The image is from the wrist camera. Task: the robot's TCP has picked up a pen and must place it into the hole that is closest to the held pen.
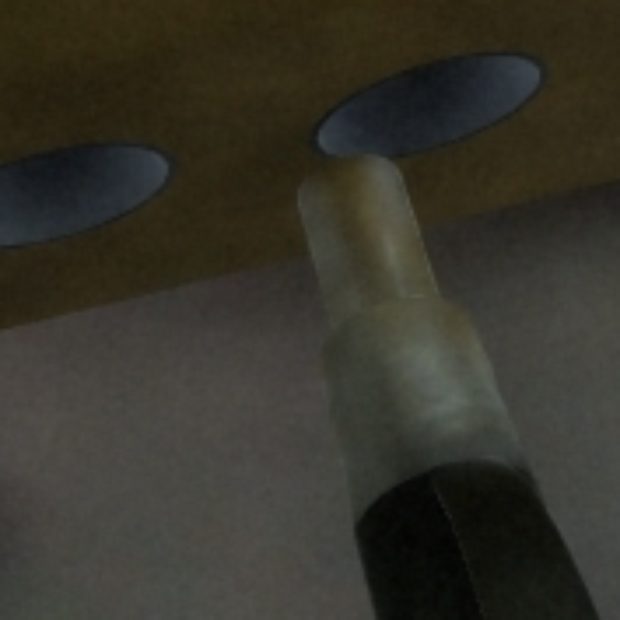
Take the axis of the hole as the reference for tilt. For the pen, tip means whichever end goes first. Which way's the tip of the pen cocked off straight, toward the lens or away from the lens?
Away
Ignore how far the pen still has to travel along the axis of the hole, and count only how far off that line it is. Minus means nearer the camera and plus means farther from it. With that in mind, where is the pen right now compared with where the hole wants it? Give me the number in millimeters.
-4.1 mm
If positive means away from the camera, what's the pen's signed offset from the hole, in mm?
-4.1 mm
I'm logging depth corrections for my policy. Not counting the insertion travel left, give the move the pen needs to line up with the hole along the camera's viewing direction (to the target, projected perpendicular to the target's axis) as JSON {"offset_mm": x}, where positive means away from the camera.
{"offset_mm": 4.1}
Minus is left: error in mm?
-5.8 mm
